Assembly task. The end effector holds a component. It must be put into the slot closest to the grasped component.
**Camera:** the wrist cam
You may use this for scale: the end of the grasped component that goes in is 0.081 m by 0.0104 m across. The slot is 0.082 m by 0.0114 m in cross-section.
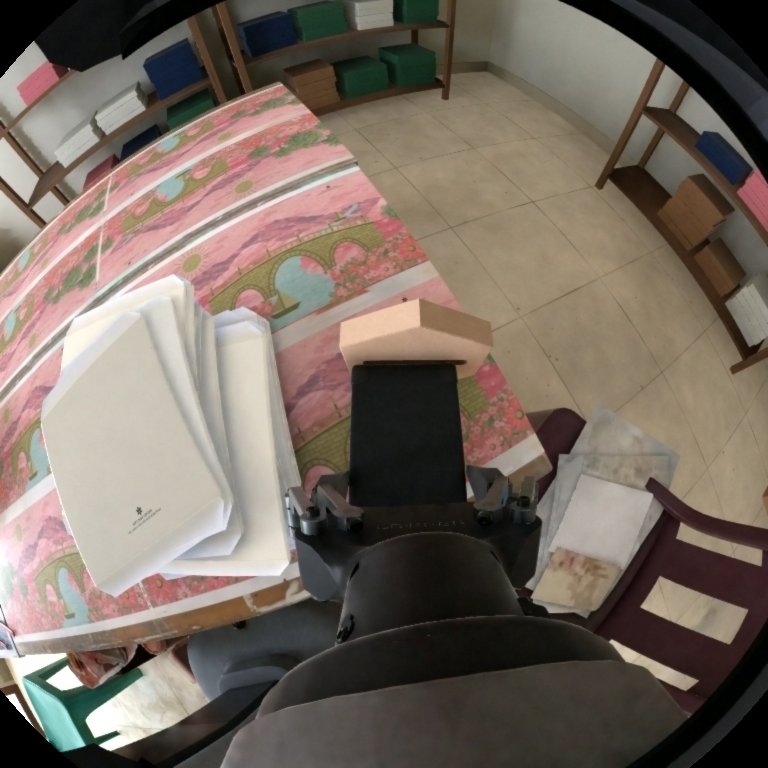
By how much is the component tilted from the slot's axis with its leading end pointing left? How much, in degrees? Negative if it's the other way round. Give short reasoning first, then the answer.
Leading end at (403, 364)
50 mm back along its center line: (406, 426)
If it were straight, that would be at (404, 428)
The difference has a component of 1.6 px right
At about 1.39 px/mm, that's 1.6 / 1.39 = 1.2 mm
Its back end leans asin(1.2 / 50) = 1° that way, so its leading end points left
Final answer: 1

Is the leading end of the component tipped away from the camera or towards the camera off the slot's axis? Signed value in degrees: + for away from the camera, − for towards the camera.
9

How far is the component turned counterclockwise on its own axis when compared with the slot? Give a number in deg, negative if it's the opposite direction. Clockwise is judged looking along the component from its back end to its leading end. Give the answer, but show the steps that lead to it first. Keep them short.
Across its leading end, its midline runs from (353, 365) to (453, 363)
Matched to the slot, that would run from (353, 366) to (453, 363)
So it's rolled about 1° clockwise
Final answer: -1

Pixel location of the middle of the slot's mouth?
(415, 362)

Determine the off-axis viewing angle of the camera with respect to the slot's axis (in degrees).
69

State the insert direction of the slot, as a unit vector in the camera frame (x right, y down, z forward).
[0.00, -0.96, 0.29]

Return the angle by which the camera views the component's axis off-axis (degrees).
60

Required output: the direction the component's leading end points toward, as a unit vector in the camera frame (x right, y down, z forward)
[-0.01, -0.89, 0.45]

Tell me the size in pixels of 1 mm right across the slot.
1.3

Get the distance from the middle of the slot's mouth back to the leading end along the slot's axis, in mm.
1.7

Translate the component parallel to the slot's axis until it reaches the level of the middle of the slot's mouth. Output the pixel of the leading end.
(403, 362)
